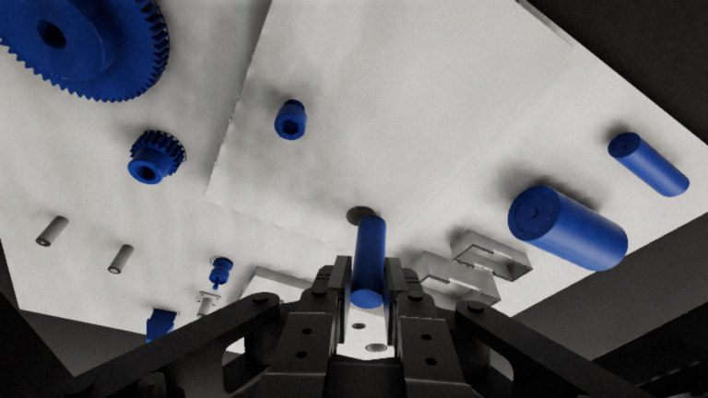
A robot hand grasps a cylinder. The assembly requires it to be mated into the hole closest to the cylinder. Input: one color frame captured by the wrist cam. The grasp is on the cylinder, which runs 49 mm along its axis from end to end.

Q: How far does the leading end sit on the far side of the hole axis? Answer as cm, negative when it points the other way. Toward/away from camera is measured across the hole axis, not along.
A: 0.4
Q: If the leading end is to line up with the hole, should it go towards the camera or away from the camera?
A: towards
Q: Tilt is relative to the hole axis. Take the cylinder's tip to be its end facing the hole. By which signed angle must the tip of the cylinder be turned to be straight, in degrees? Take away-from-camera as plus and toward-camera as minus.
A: -4°
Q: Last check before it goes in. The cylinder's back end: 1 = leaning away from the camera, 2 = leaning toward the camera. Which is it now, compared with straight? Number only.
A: 2
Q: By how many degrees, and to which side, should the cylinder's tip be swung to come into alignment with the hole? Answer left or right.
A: 5 degrees, left
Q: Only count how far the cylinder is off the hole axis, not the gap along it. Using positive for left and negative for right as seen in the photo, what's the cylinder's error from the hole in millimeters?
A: -6 mm
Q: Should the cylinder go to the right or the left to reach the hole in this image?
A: The left
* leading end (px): (372, 224)
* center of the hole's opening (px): (361, 216)
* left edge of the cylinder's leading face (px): (358, 224)
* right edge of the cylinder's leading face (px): (386, 225)
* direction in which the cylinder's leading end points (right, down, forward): [0.10, -0.64, 0.76]
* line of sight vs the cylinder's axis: 45°
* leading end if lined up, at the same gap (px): (361, 219)
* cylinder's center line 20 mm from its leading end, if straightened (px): (373, 253)
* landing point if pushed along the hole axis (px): (372, 221)
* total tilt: 7°
